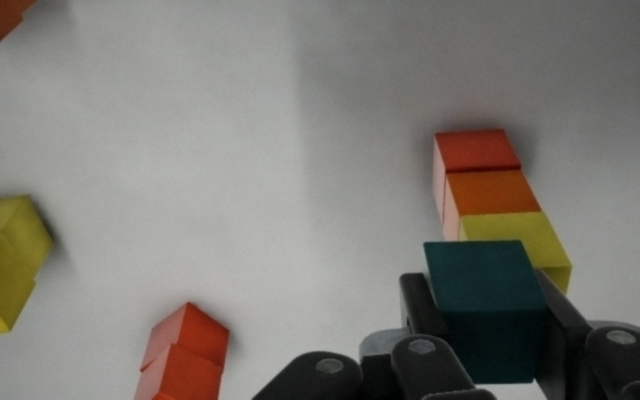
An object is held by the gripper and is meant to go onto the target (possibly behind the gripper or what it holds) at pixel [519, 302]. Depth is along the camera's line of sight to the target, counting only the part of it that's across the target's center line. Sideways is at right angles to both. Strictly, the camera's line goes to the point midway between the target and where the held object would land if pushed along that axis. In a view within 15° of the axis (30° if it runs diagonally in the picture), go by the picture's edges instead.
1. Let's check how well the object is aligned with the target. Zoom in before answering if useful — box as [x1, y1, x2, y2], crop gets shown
[270, 60, 610, 400]
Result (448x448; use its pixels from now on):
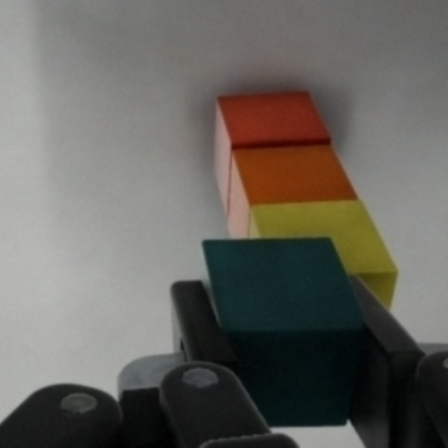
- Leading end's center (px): (259, 286)
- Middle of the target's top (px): (329, 319)
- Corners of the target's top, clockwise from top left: (272, 276), (401, 270), (381, 360), (263, 365)
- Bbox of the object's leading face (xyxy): [192, 234, 331, 334]
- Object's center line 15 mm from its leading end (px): (275, 339)
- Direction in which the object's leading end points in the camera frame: [-0.01, -0.56, 0.83]
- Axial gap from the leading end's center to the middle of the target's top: 0.22 cm
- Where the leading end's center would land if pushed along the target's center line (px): (257, 279)
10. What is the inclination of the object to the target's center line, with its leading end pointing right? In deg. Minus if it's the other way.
0
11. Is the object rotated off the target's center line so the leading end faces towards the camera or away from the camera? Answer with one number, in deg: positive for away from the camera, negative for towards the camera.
1
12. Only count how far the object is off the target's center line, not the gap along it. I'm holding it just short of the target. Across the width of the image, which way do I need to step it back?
To the right.
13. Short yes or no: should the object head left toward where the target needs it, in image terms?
No
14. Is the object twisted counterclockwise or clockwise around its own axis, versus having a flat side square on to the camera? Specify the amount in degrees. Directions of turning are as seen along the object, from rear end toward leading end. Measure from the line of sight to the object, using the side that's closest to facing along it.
18° clockwise
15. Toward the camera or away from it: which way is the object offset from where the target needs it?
Toward
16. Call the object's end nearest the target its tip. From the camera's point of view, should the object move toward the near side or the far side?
Toward the far side.
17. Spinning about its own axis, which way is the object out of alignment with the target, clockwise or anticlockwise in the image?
It's out clockwise.
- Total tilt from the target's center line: 1°
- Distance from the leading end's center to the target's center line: 2.03 cm
